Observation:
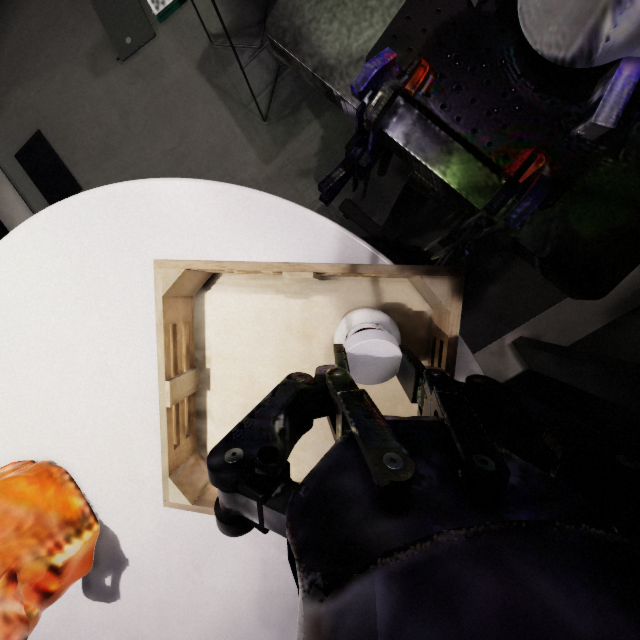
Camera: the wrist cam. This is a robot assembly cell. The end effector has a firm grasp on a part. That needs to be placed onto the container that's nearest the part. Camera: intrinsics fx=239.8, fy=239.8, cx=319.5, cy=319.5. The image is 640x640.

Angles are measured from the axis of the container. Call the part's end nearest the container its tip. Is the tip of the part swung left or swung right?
It's swung left.
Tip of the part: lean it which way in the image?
Right
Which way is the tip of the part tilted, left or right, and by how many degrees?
Left, 6 degrees
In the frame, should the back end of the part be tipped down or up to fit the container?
up
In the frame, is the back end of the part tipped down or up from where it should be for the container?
down
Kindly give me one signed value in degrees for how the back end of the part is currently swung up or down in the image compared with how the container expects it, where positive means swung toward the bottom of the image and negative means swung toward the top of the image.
+25°
